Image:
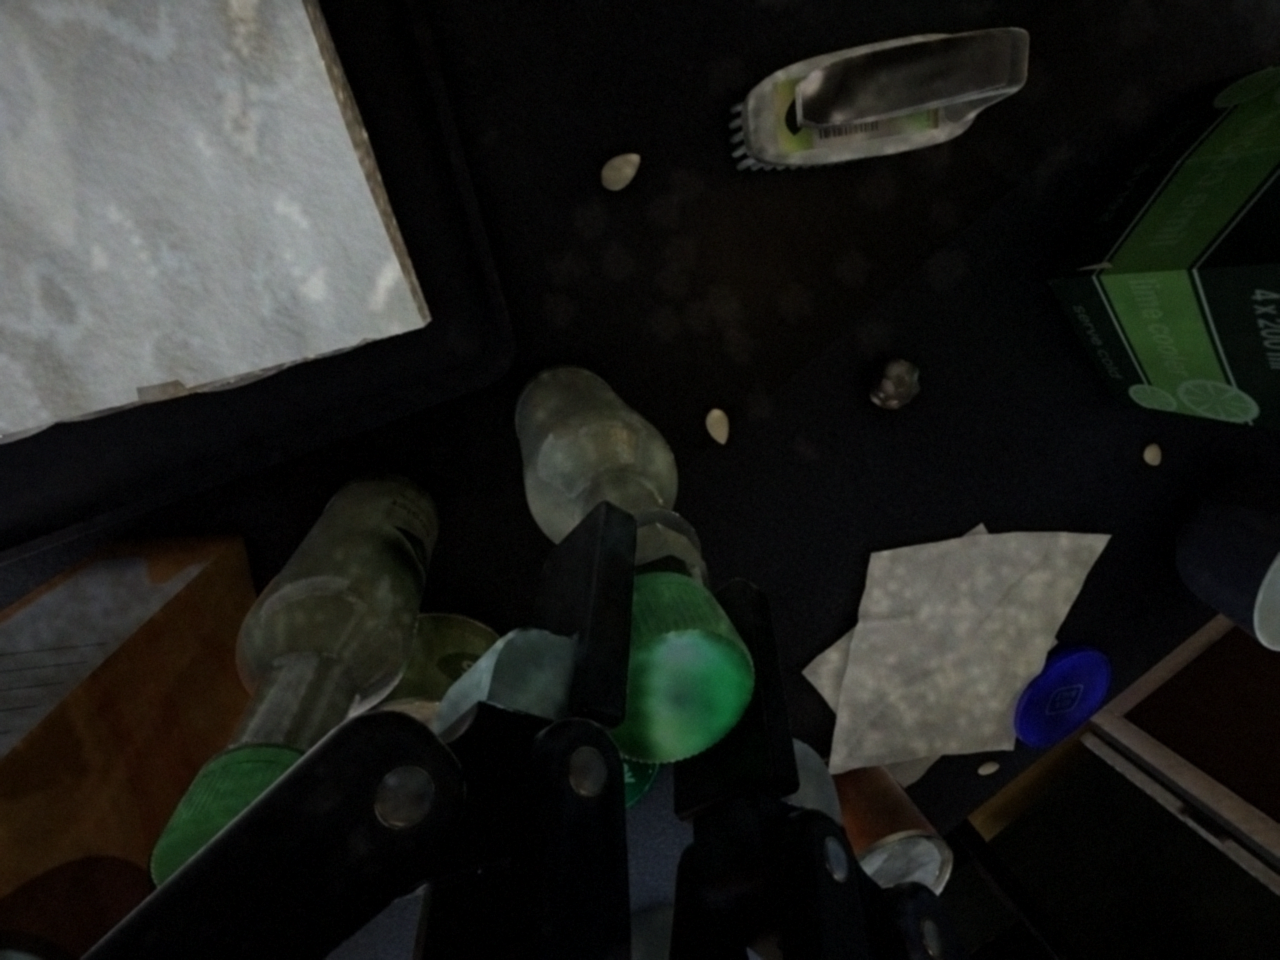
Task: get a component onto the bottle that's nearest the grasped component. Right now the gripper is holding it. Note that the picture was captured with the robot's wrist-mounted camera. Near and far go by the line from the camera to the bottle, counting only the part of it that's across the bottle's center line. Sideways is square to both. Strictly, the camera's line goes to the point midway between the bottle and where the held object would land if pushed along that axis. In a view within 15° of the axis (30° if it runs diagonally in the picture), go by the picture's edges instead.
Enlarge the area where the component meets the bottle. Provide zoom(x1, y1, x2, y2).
zoom(500, 530, 790, 820)
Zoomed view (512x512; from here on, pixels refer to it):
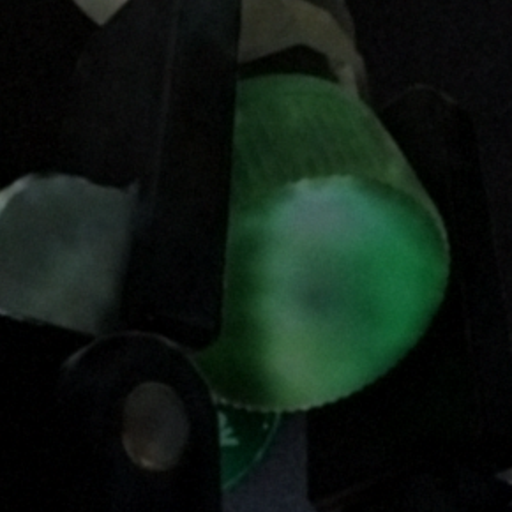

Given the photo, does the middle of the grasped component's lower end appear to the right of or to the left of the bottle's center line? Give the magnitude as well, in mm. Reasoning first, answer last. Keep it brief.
Leading end at (266, 189), bottle at (287, 115)
Gap along the axis ≈ 13.6 mm
Pushed straight on, it lands at (234, 117)
Its miss has a component of 48.8 px to the left
Scale that way ≈ 8.91 px/mm
Offset = 48.8 / 8.91 = 5.5 mm
Final answer: Left, 5.5 mm

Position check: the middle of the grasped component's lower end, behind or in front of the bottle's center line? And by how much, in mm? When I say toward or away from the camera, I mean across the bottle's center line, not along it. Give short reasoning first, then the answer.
Leading end at (266, 189), bottle at (287, 115)
Gap along the axis ≈ 13.6 mm
Pushed straight on, it lands at (234, 117)
Its miss has a component of 22.6 px toward the viewer
Scale that way ≈ 7.45 px/mm
Offset = 22.6 / 7.45 = 3.0 mm
Final answer: In front, 3.0 mm

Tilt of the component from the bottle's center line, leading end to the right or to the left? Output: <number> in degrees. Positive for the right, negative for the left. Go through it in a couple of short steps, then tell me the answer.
Leading end at (266, 189)
10 mm back along its center line: (294, 256)
If it were straight, that would be at (294, 254)
The difference has a component of 1.2 px to the left
At about 11.2 px/mm, that's 1.2 / 11.2 = 0.1 mm
Its rear end leans asin(0.1 / 10) = 1° that way, so its leading end points to the right
Final answer: 1

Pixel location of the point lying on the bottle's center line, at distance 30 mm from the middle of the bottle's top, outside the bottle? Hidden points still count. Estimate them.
(385, 297)

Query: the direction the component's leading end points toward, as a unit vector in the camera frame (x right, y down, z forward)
[-0.24, -0.35, 0.91]

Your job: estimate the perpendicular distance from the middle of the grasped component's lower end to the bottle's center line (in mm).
6.3 mm

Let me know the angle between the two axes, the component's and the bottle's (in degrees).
1°
